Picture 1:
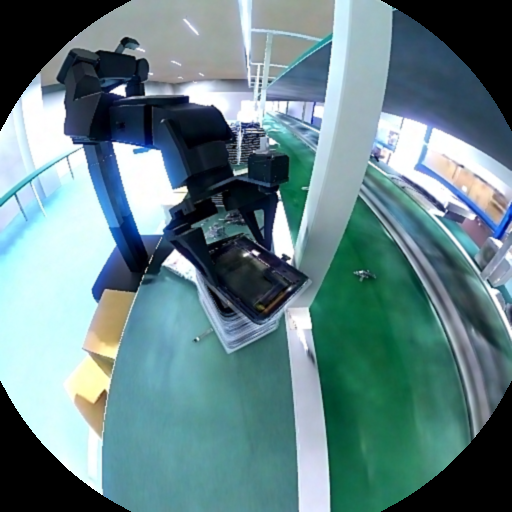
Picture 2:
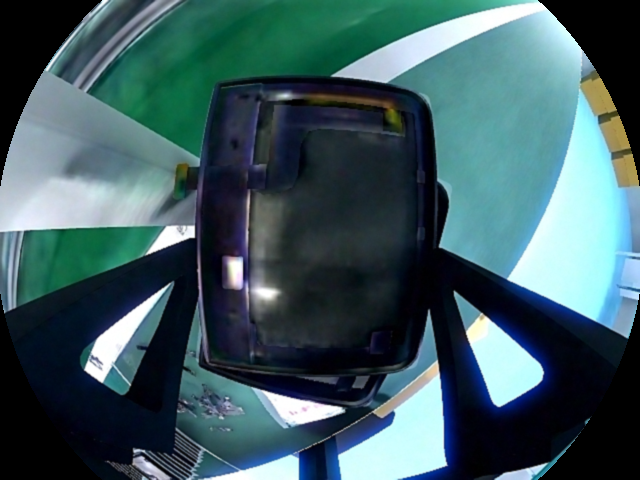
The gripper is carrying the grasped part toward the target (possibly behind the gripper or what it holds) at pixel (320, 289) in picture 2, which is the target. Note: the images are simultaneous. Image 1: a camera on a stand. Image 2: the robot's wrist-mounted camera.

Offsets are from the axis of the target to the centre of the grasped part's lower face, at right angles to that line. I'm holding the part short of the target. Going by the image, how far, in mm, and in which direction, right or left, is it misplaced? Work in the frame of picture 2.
2 mm, left

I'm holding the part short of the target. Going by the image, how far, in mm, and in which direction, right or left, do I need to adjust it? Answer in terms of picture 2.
2 mm, right

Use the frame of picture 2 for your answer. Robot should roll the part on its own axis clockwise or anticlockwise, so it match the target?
clockwise

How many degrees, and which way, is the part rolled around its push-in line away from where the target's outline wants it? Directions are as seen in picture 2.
15° counterclockwise.

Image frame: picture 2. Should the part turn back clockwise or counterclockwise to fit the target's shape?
clockwise

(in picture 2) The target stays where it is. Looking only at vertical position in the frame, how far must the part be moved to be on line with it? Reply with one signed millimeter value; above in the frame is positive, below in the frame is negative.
-25 mm
